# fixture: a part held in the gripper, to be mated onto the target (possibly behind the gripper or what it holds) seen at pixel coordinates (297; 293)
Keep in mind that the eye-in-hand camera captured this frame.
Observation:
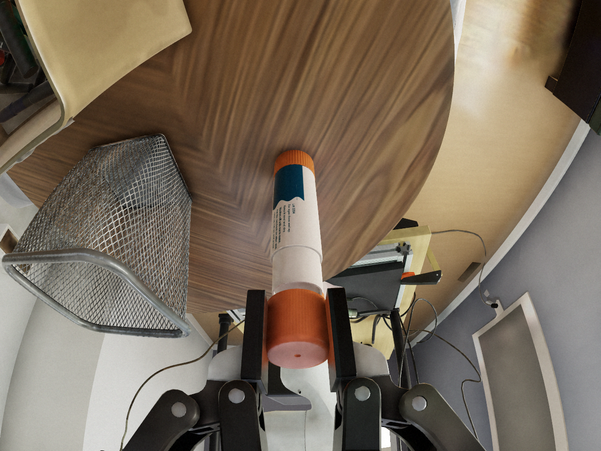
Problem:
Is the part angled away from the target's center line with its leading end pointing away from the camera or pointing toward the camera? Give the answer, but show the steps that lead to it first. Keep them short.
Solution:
Leading end at [296, 308]
20 mm back along its center line: [297, 346]
If it were straight, that would be at [297, 350]
The difference has a component of 3.0 px toward the camera
At about 0.64 px/mm, that's 3.0 / 0.64 = 4.7 mm
Its rear end leans asin(4.7 / 20) = 14° that way, so its leading end points away from the camera
Answer: Away
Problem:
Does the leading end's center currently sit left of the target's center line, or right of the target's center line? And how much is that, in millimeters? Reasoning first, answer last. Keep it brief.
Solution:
Leading end at [296, 308], target at [297, 293]
Gap along the axis ≈ 9.0 mm
Pushed straight on, it lands at [296, 290]
Its miss has a component of 0.7 px left
Scale that way ≈ 2.13 px/mm
Offset = 0.7 / 2.13 = 0.3 mm
Answer: Left, 0.3 mm
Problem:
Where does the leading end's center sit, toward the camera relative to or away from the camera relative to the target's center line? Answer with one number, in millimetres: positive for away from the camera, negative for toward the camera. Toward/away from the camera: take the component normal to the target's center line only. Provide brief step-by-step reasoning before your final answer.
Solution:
Leading end at [296, 308], target at [297, 293]
Gap along the axis ≈ 9.0 mm
Pushed straight on, it lands at [296, 290]
Its miss has a component of 3.1 px toward the camera
Scale that way ≈ 0.96 px/mm
Offset = 3.1 / 0.96 = 3.2 mm
Answer: -3.2
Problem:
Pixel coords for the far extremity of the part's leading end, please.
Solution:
[297, 325]
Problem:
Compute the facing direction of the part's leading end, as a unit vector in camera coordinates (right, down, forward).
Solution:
[-0.02, -0.58, 0.81]
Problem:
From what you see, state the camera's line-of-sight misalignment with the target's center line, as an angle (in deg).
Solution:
63°
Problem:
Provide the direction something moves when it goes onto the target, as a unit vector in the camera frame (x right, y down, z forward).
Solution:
[-0.03, -0.76, 0.65]
